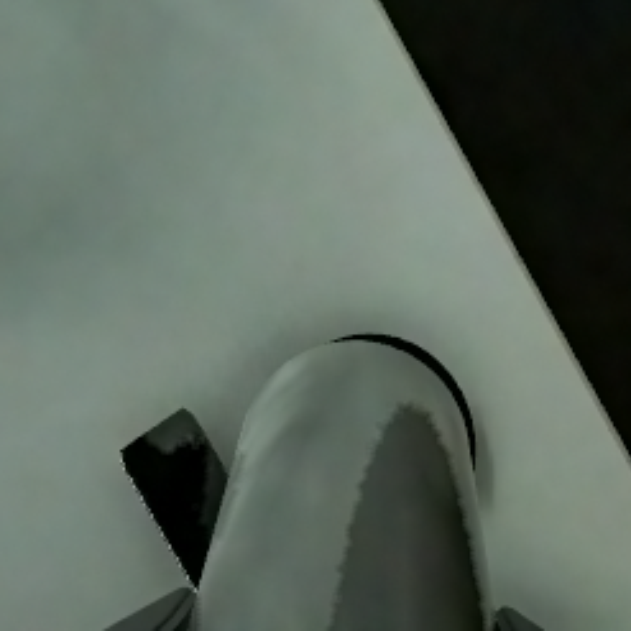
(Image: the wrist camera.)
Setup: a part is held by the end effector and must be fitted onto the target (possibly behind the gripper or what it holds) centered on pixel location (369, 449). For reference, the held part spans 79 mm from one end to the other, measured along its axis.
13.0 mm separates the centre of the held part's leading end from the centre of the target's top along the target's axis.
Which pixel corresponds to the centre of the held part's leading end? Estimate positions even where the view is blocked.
(354, 456)
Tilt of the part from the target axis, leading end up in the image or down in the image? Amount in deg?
Up, 18 degrees
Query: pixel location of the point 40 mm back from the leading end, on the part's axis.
(345, 608)
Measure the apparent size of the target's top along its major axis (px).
239 px
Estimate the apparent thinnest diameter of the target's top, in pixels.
213 px
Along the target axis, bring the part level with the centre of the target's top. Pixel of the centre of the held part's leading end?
(338, 449)
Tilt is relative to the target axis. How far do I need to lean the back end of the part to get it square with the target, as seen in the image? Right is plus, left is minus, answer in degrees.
11°
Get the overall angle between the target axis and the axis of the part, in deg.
22 degrees
